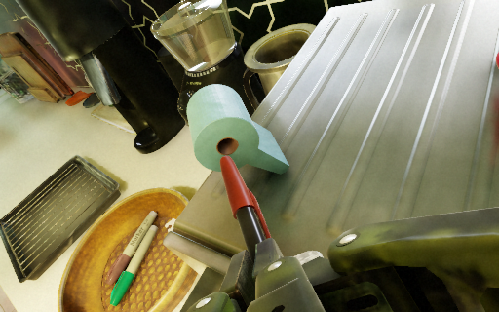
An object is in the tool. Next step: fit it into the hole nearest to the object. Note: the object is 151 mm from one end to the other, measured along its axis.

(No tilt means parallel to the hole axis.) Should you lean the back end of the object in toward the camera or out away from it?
toward
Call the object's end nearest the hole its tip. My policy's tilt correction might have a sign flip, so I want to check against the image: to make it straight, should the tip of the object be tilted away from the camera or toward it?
The tip should be tilted away from the camera.
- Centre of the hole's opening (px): x=227, y=146
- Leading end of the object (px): x=225, y=159
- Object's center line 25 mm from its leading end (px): x=237, y=193
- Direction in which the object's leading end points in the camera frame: [-0.29, -0.65, 0.70]
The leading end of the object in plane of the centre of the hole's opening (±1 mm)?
No
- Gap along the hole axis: 0.0128 m
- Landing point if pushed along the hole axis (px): x=221, y=146
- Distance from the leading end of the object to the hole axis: 0.0037 m
